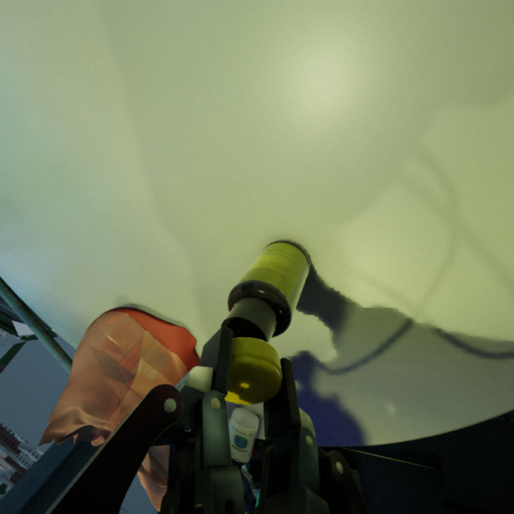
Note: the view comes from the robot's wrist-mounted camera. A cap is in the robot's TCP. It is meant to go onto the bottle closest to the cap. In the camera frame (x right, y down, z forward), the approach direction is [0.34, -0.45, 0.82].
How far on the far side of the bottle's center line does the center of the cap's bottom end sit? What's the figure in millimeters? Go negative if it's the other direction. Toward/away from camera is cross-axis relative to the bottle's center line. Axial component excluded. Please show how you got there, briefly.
Leading end at (246, 360), bottle at (243, 337)
Gap along the axis ≈ 12.2 mm
Pushed straight on, it lands at (254, 344)
Its miss has a component of 1.1 px to the far side
Scale that way ≈ 1.01 px/mm
Offset = 1.1 / 1.01 = 1.1 mm
Answer: 1.1
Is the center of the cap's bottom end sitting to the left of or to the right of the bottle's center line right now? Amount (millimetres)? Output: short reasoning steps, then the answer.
Leading end at (246, 360), bottle at (243, 337)
Gap along the axis ≈ 12.2 mm
Pushed straight on, it lands at (254, 344)
Its miss has a component of 12.9 px right
Scale that way ≈ 1.57 px/mm
Offset = 12.9 / 1.57 = 8.2 mm
Answer: 8.2 mm right
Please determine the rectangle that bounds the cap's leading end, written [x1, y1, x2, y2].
[213, 337, 280, 379]
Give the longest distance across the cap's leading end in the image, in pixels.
67
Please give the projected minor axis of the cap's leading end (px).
43
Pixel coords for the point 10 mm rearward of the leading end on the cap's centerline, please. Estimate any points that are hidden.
(245, 375)
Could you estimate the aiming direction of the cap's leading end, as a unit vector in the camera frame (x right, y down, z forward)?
[0.02, -0.52, 0.86]
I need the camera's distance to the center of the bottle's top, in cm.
16.5 cm
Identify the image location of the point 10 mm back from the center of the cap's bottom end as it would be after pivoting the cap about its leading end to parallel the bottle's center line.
(240, 374)
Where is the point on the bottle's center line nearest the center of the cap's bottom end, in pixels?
(235, 352)
